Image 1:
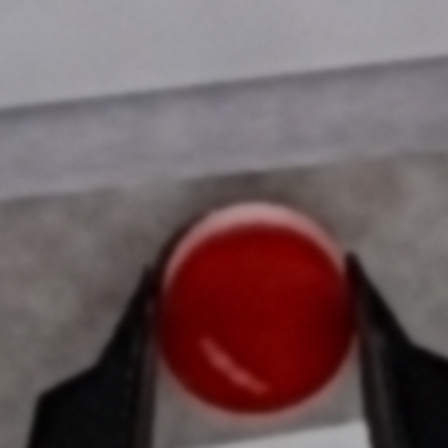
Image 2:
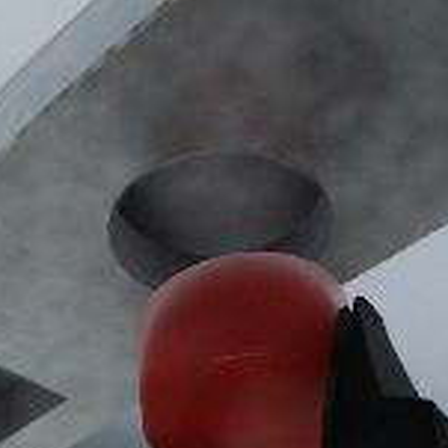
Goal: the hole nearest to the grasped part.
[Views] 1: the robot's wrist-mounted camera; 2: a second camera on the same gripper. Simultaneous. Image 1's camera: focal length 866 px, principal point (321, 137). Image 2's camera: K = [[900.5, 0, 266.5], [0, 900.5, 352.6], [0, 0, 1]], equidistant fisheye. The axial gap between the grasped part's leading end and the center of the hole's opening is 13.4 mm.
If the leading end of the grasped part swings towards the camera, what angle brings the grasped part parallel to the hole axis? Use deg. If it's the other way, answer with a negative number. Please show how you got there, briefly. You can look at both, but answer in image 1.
If it were straight, the grasped part would be seen about 25° from end-on
It's seen about 24° from end-on
Its rear end leans 25 - 24 = 1° closer to the camera, so its leading end points farther from the camera
Answer: 1

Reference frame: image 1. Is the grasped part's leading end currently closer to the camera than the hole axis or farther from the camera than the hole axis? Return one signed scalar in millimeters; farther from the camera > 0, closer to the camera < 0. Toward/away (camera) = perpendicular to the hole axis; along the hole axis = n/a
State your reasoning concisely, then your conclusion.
Image 1: leading end at (255, 287), hole at (236, 289)
Image 2: leading end at (242, 329), hole at (221, 232)
Let g be the gap along the axis, d the offset away from image 1's camera, and s the offset to the right in image 1
s ≈ 3.3 mm
In image 1 it looks 0.5 mm out along the axis: 0.42 g + 0.91 d - 0.02 s = 0.5
In image 2 it looks 14.0 mm out along the axis: 0.73 g - 0.44 d + 0.52 s = 14.0
Solving: g = 13.5 mm, d = -5.6 mm
Answer: -5.6

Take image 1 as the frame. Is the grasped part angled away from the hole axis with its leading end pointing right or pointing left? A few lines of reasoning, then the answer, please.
Leading end at (255, 287)
10 mm back along its center line: (256, 312)
If it were straight, that would be at (262, 312)
The difference has a component of 5.9 px left
At about 6.16 px/mm, that's 5.9 / 6.16 = 1.0 mm
Its rear end leans asin(1.0 / 10) = 6° that way, so its leading end points right
Answer: Right

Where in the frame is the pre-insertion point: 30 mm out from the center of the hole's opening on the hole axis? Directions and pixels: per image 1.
(256, 367)

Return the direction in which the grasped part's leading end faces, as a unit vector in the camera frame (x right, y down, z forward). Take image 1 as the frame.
[-0.10, -0.24, 0.97]

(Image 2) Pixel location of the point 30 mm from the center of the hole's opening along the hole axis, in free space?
(233, 406)

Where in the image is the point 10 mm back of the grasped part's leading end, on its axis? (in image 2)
(253, 385)

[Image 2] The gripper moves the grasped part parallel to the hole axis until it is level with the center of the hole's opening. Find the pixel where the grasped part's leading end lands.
(236, 259)

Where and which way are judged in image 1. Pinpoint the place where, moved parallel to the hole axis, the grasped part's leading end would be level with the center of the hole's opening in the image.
(246, 258)

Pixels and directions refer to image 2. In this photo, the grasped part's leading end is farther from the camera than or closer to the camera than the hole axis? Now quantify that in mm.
6.1 mm farther

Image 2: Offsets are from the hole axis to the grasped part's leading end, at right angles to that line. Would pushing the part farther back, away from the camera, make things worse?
Yes
